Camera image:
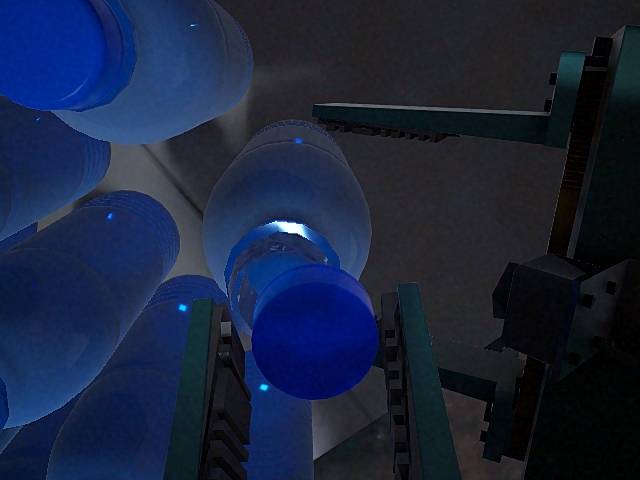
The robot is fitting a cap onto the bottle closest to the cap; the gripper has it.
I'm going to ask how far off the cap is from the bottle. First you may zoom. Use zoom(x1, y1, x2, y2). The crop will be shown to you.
zoom(100, 150, 380, 430)
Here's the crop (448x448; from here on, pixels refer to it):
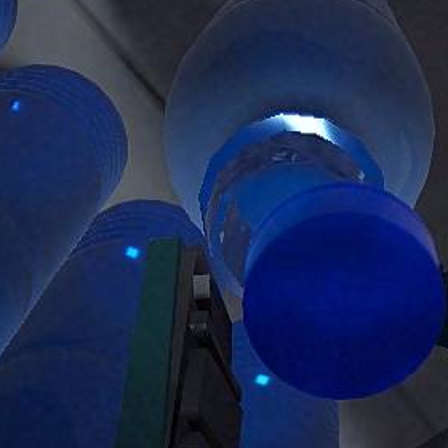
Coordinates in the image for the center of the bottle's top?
(290,240)
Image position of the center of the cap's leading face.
(341,272)
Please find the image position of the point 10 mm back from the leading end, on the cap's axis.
(344,301)
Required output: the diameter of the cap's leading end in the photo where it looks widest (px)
192
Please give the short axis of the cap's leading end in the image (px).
176
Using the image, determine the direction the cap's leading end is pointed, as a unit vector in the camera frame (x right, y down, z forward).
[-0.04, -0.28, 0.96]
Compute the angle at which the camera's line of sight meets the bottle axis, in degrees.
22
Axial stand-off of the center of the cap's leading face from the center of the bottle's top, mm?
1.0 mm
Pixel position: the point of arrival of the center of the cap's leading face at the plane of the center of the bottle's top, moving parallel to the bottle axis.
(341,269)
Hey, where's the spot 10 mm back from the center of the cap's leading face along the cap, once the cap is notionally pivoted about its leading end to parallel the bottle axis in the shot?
(342,301)
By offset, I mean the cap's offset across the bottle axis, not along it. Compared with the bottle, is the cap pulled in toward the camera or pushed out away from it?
Pushed out
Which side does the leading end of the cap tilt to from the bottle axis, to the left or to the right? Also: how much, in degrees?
1° left
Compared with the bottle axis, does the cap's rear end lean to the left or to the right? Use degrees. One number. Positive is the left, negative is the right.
-1
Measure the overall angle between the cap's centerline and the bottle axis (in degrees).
1
